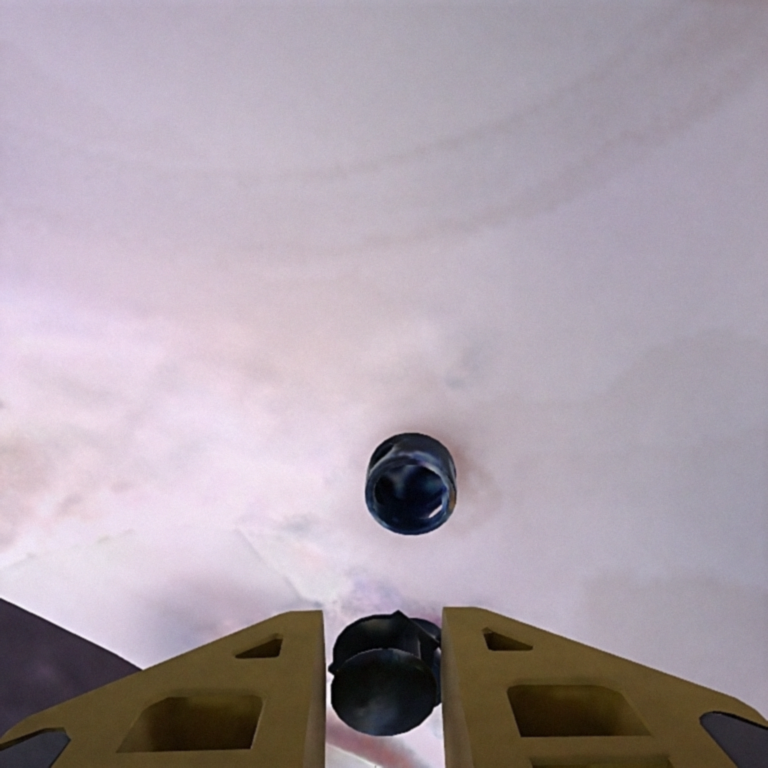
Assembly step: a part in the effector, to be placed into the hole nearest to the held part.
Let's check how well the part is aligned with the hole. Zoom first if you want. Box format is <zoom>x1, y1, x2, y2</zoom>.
<zoom>190, 388, 570, 768</zoom>
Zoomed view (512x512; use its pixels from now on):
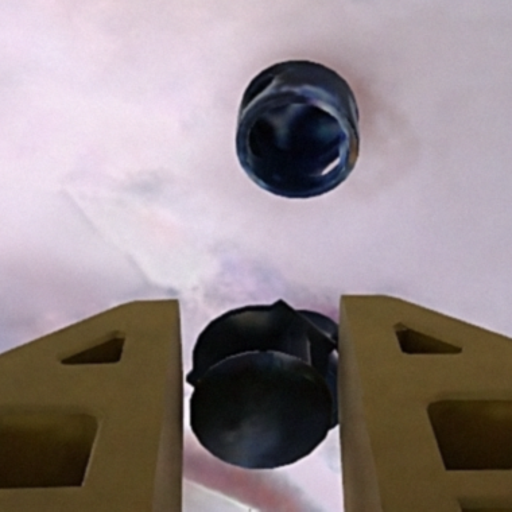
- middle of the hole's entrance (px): (297, 149)
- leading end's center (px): (260, 357)
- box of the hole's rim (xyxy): [246, 104, 348, 191]
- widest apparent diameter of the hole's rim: 102 px
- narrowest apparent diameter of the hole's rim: 87 px
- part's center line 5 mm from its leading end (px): (261, 396)
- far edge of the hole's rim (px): (294, 192)
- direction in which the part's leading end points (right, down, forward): [-0.02, -0.39, 0.92]
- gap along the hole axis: 37.0 mm
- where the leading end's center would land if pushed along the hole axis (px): (277, 148)
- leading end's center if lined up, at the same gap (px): (287, 357)
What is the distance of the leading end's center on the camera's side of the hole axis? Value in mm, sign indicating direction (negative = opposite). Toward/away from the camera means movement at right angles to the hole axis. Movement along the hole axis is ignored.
-0.2
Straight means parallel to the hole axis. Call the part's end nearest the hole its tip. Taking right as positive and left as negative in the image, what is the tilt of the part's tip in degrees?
-4°
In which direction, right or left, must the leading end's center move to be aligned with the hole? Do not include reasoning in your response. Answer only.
right
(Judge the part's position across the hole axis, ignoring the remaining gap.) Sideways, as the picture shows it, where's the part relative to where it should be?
Too far left
